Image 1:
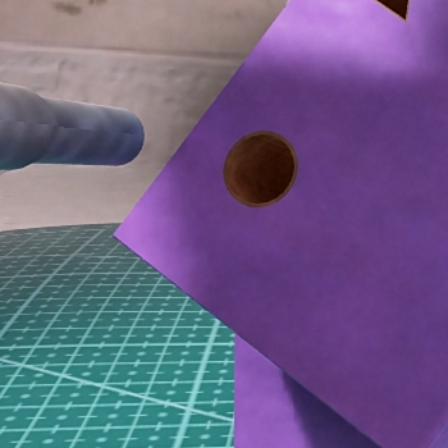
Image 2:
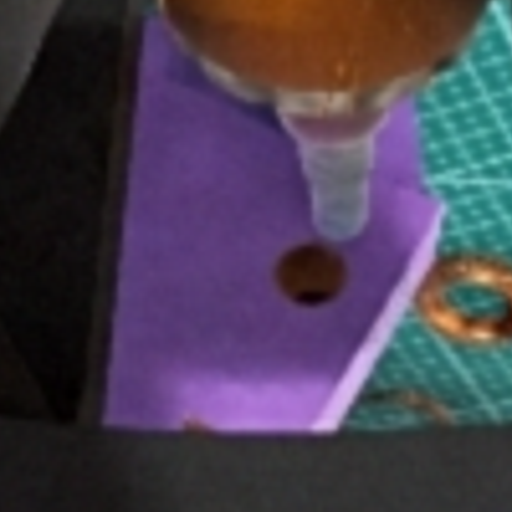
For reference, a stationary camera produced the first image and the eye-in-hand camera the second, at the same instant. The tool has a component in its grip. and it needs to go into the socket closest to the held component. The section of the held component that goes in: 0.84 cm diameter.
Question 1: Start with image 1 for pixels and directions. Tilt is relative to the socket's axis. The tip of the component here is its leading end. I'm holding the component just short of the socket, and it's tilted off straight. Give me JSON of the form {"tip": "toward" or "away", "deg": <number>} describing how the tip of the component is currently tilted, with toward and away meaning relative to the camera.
{"tip": "away", "deg": 2}

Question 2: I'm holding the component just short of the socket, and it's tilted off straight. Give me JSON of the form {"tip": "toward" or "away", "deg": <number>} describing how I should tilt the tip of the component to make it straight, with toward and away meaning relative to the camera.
{"tip": "toward", "deg": 2}

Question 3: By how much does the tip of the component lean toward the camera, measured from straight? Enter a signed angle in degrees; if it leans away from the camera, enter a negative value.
-2°

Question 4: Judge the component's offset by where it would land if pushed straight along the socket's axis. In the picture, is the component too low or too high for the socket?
It's too low in the picture.

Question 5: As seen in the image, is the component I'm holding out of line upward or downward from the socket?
downward

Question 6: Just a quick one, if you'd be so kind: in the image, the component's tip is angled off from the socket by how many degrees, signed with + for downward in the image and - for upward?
-7°

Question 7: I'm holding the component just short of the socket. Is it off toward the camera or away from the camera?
It's off away from the camera.

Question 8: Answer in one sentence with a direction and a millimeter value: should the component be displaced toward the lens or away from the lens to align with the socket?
It should be displaced 4 mm toward the lens.
